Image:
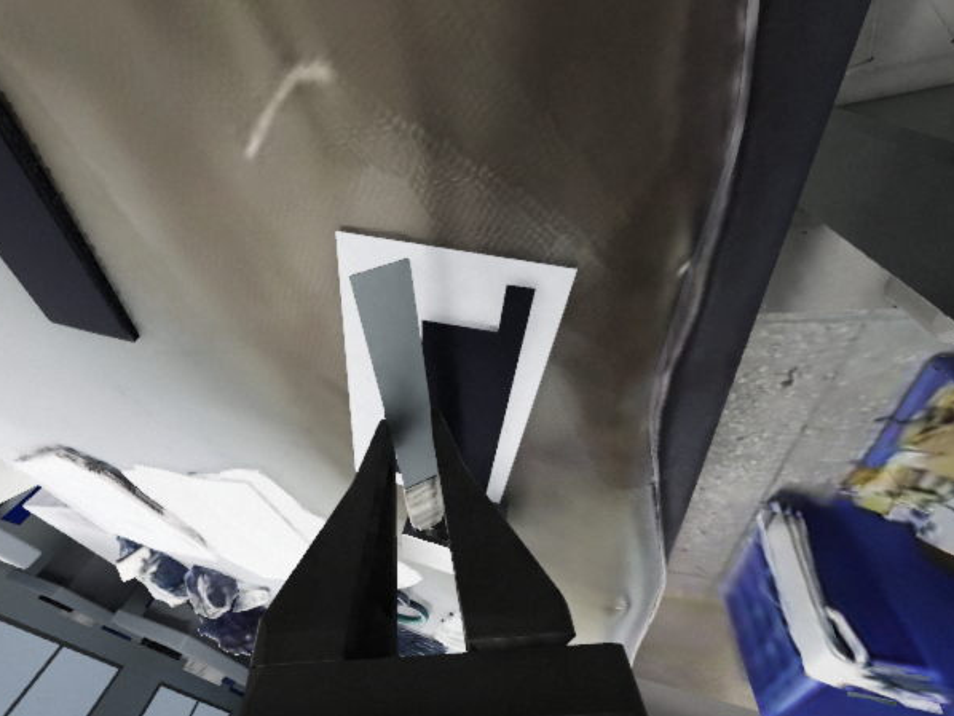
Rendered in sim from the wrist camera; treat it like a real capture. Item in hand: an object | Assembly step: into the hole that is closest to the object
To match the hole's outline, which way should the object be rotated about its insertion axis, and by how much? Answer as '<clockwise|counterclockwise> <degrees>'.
clockwise 40
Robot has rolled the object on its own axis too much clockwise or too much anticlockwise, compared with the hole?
anticlockwise
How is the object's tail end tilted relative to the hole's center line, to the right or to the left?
Left
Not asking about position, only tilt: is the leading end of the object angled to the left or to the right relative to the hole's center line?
Right
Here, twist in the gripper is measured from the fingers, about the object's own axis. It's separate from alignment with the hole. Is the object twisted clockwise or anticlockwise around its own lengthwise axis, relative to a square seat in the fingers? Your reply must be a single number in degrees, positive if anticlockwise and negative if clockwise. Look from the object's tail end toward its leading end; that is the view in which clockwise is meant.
21
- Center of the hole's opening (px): (433, 532)
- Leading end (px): (430, 524)
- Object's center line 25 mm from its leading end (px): (425, 501)
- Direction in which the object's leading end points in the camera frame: [0.12, 0.75, 0.65]
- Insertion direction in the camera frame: [0.01, 0.75, 0.66]
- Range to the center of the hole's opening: 22.5 cm
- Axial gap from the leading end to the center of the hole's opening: 9 mm
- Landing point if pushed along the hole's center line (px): (430, 532)
